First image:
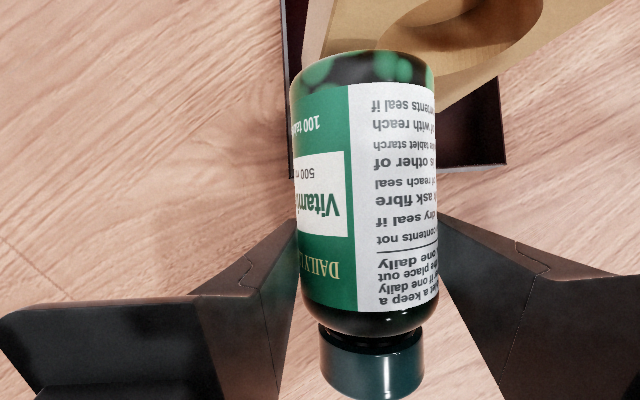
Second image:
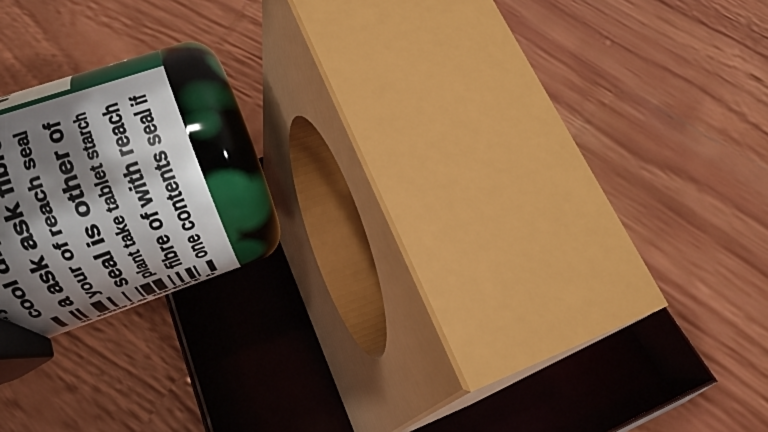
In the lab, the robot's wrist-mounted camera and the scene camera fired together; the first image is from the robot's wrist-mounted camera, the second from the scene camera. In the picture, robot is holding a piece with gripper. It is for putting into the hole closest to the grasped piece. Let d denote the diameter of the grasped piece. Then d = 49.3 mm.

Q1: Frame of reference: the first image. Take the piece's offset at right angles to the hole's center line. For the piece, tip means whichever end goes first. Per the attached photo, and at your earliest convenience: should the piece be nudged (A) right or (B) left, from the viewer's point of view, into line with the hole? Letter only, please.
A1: A

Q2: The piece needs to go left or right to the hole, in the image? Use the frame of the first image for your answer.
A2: Right

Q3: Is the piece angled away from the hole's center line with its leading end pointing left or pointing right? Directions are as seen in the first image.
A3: Right

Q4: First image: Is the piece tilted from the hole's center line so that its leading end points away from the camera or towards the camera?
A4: Towards
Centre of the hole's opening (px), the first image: [448, 42]
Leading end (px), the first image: [358, 76]
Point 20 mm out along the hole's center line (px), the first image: [454, 100]
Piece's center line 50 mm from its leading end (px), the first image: [364, 216]
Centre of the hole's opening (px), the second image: [333, 238]
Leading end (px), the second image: [249, 145]
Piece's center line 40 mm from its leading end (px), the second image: [66, 206]
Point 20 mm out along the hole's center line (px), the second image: [235, 271]
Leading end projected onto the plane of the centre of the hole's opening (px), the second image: [280, 136]
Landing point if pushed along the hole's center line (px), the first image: [356, 56]
